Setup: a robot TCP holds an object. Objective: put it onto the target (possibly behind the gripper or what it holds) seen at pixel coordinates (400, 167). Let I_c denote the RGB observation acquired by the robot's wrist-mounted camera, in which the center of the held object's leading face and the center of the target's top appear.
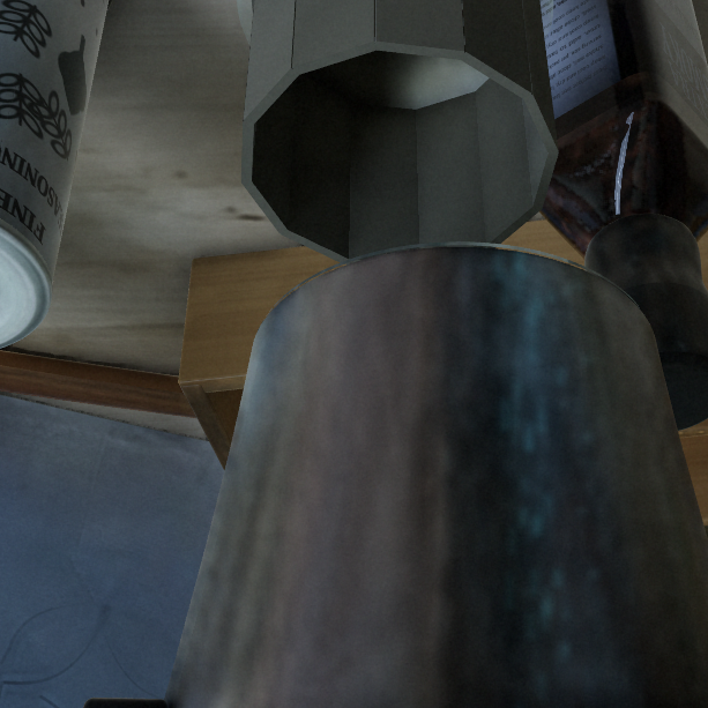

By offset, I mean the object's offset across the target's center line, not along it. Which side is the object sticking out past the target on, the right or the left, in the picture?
right

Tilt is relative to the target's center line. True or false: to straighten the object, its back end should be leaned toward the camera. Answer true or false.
true

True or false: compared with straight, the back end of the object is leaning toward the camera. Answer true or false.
false

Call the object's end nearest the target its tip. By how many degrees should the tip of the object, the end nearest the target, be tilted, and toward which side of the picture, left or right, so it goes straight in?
2° to the left
